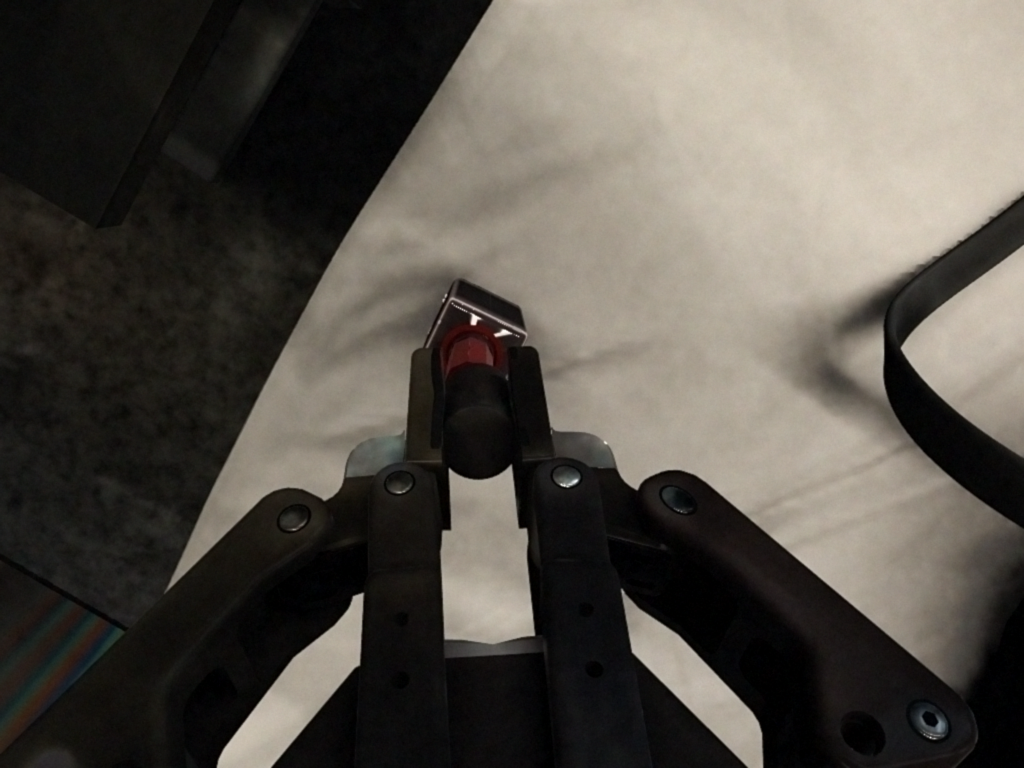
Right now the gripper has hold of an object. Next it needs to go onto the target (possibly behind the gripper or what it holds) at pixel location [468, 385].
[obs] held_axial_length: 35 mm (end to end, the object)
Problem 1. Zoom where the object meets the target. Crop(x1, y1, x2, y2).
crop(410, 340, 550, 480)
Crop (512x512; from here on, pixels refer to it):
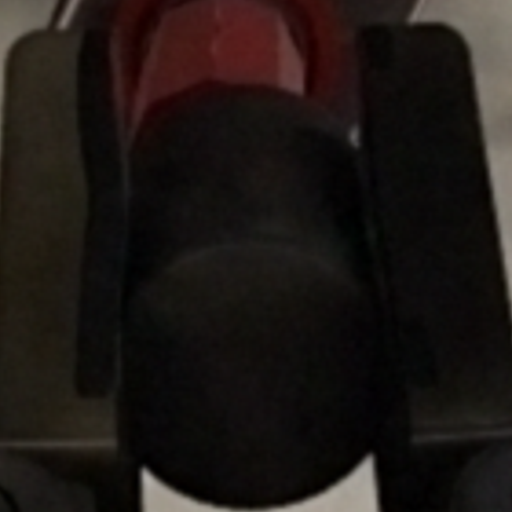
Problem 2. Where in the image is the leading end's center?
(247, 199)
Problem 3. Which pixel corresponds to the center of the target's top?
(213, 166)
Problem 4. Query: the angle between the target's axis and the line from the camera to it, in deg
17°
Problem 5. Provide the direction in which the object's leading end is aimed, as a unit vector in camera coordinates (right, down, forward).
[-0.05, -0.27, 0.96]
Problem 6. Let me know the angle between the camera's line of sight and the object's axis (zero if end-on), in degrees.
17°
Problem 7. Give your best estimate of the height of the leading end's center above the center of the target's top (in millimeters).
1.7 mm
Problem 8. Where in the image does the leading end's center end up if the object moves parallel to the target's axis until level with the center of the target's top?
(247, 192)
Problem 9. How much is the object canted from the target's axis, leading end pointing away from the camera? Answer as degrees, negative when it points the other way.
1
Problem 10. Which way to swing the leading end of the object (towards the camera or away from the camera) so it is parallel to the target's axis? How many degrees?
Towards, 1°
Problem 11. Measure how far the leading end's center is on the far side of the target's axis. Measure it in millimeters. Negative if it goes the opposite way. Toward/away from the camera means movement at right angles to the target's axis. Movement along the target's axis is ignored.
1.8
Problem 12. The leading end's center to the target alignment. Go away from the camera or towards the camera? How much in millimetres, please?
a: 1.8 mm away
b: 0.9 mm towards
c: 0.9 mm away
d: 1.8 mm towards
d
